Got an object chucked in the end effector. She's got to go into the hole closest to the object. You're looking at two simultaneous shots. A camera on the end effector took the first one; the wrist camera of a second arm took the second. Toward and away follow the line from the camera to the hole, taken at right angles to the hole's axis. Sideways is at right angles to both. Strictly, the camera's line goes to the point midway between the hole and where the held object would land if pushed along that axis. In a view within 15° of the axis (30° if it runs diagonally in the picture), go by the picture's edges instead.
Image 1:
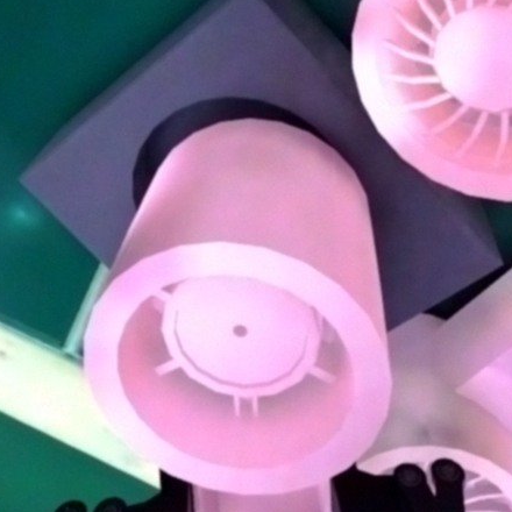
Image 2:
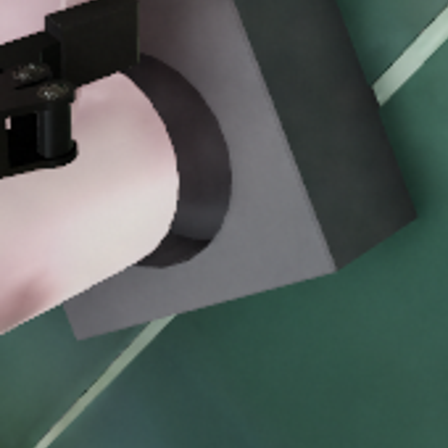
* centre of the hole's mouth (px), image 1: (239, 198)
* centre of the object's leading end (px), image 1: (257, 219)
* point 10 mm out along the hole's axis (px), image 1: (234, 221)
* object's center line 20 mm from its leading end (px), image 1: (249, 273)
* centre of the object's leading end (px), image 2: (87, 162)
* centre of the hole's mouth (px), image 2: (134, 159)
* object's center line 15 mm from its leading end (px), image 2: (30, 186)
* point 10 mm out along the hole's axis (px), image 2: (100, 175)
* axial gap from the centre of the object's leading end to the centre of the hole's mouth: 8.4 mm
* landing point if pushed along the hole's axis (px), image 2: (116, 149)
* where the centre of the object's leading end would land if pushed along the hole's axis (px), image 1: (261, 200)
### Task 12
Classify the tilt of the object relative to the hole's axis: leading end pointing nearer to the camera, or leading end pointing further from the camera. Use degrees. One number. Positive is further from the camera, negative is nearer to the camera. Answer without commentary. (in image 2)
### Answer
-1
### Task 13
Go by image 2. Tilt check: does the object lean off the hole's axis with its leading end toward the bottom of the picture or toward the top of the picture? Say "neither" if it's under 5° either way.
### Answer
neither
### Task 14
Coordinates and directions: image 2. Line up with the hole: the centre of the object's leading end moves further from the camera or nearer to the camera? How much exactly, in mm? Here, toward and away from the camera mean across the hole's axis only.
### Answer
4.1 mm nearer
